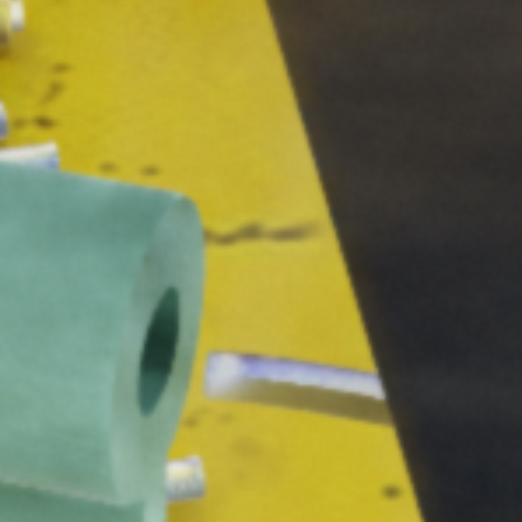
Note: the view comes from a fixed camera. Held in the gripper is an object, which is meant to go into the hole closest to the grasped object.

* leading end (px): (202, 372)
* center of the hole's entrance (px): (159, 351)
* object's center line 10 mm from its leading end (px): (348, 400)
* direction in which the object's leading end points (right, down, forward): [-0.98, -0.20, 0.09]
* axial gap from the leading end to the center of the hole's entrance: 2.8 mm
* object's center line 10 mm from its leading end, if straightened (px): (345, 400)
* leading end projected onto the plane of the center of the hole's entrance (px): (161, 364)
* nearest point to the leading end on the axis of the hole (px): (199, 359)

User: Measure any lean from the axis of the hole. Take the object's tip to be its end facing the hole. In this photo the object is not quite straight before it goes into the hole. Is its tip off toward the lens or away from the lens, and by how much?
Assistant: Toward the lens, 7°
